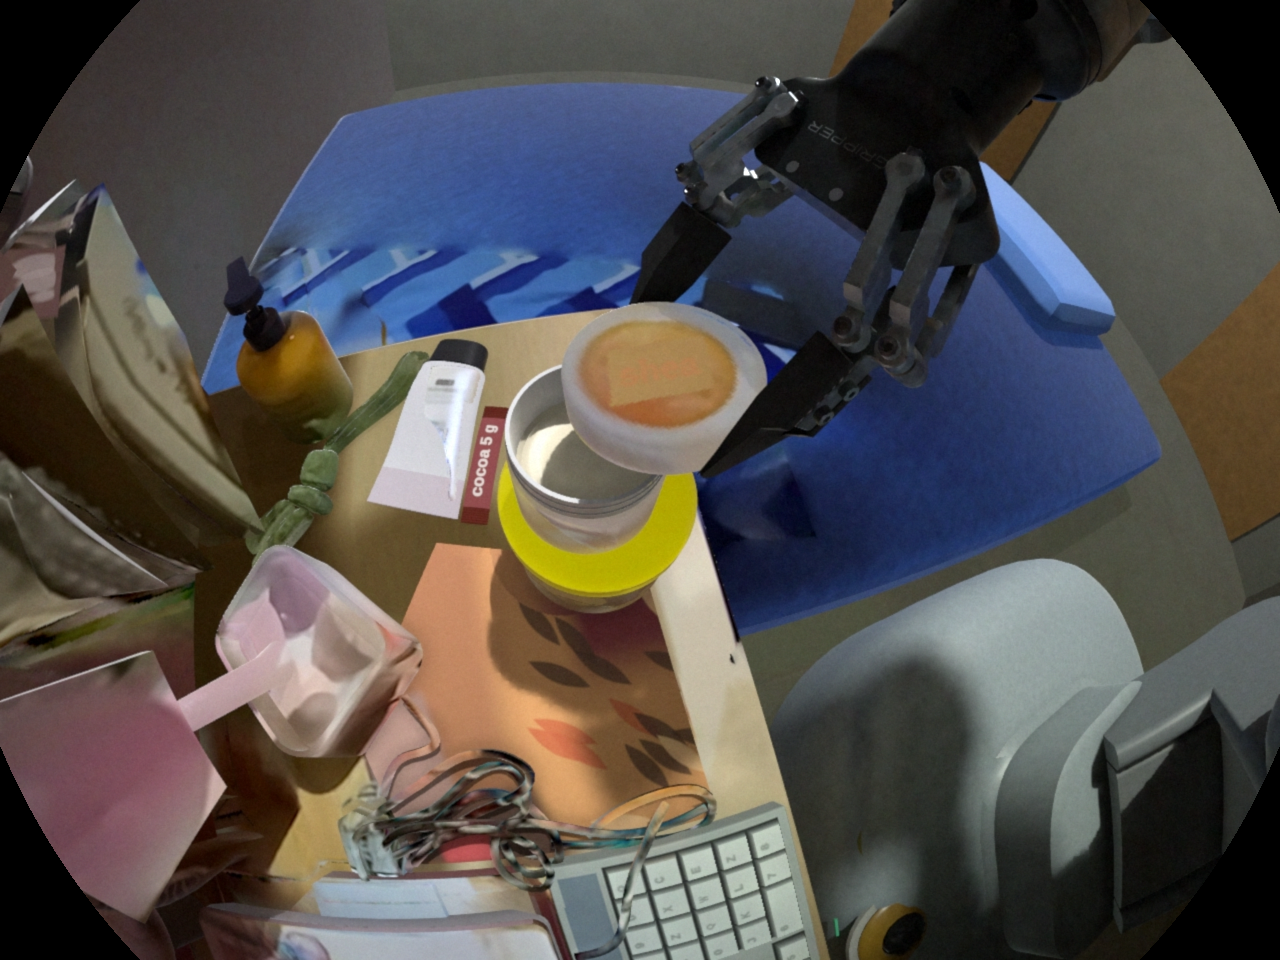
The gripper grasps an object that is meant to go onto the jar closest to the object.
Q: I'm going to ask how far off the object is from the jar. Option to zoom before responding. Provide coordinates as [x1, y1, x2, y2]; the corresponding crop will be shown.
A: [510, 180, 960, 630]
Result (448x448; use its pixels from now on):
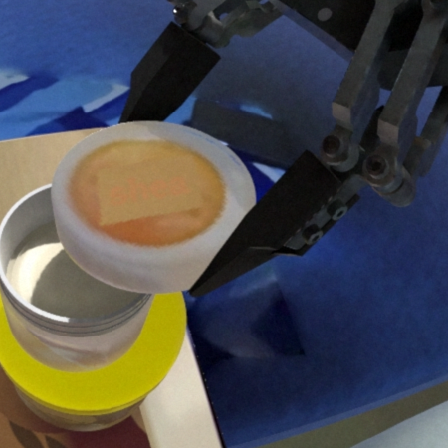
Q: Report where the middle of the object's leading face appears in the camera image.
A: (152, 212)
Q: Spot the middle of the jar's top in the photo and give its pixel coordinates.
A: (79, 244)
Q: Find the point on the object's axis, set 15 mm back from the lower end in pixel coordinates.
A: (154, 182)
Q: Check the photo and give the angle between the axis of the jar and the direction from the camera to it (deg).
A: 33°
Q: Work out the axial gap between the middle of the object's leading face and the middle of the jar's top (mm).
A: 11.4 mm
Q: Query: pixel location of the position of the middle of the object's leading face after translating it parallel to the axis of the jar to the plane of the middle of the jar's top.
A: (147, 230)
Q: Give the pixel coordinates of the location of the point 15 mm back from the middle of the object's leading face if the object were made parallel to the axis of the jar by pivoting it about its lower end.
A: (159, 186)
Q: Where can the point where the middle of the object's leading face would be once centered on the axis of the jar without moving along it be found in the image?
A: (80, 226)
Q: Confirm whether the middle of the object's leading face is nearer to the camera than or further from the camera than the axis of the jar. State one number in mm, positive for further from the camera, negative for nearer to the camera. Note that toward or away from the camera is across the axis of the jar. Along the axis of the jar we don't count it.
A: 11.1
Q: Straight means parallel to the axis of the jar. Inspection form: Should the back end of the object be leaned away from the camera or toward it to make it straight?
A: The back end should be leaned 5° toward the camera.
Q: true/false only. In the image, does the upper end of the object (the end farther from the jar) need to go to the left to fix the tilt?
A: false
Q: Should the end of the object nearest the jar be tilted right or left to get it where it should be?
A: left
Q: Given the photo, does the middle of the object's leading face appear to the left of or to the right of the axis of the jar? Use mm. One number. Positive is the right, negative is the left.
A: 24.0
